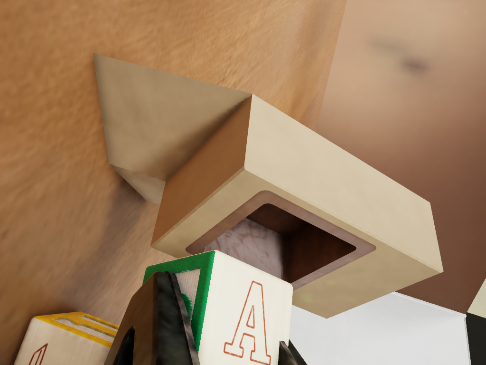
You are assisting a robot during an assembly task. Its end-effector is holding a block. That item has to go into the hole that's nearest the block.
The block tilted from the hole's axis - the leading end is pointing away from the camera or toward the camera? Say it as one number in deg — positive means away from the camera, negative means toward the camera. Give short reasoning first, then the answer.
If it were straight, the block would be seen about 63° from end-on
It's seen about 73° from end-on
Its rear end leans 73 - 63 = 10° away from the camera, so its leading end points toward the camera
So: -10

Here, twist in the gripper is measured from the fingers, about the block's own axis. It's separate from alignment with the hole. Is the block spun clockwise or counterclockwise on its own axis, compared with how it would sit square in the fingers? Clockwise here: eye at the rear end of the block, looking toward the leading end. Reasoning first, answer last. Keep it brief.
Across its leading end, its midline runs from (177, 256) to (256, 289)
Square in the fingers, that would run from (172, 258) to (262, 288)
So it's rolled about 9° clockwise
So: clockwise

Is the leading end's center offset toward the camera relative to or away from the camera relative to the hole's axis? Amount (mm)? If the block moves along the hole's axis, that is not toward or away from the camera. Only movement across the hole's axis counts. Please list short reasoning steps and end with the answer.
Leading end at (219, 274), hole at (277, 249)
Gap along the axis ≈ 7.3 mm
Pushed straight in, it lands at (222, 251)
Its miss has a component of 7.1 px away from the camera
Scale that way ≈ 1.81 px/mm
Offset = 7.1 / 1.81 = 3.9 mm
So: 3.9 mm away

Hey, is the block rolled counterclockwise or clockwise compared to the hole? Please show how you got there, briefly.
Across its leading end, its midline runs from (177, 256) to (256, 289)
Matched to the hole, that would run from (171, 258) to (262, 288)
So it's rolled about 11° clockwise
So: clockwise

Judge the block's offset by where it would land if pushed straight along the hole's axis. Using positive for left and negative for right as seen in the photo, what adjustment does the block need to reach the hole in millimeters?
-15.5 mm

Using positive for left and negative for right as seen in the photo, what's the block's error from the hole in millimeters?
+15.5 mm
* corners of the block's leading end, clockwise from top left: (144, 264), (215, 246), (295, 283), (222, 294)
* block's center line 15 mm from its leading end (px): (210, 328)
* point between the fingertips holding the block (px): (201, 300)
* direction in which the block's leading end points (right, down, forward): [0.13, -0.87, 0.47]
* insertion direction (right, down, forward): [0.09, -0.78, 0.62]
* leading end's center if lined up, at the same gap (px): (276, 272)
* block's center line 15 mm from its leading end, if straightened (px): (212, 326)
